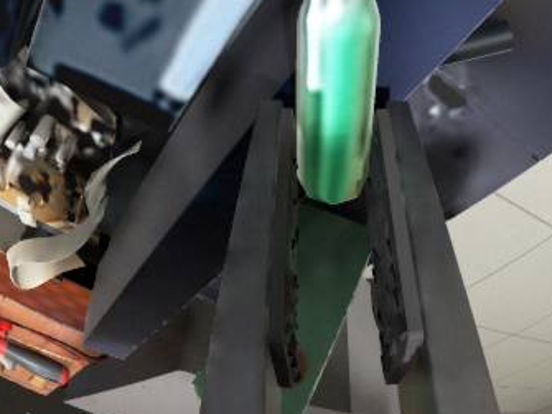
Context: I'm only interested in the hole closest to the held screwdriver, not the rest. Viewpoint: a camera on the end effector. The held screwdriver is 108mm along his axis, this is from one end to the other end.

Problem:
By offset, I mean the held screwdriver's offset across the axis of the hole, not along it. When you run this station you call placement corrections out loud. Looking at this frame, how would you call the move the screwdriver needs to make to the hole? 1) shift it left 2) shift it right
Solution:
1
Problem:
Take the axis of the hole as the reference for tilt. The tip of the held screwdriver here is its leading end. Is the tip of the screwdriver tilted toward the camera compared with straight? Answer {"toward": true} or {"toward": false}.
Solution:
{"toward": true}
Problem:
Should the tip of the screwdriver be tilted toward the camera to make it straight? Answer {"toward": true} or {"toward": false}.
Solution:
{"toward": false}
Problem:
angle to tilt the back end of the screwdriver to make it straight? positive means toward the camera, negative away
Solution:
+3°
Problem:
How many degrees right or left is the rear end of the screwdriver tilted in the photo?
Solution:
6° left.
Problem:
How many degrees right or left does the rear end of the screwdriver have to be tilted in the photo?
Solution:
6° right.
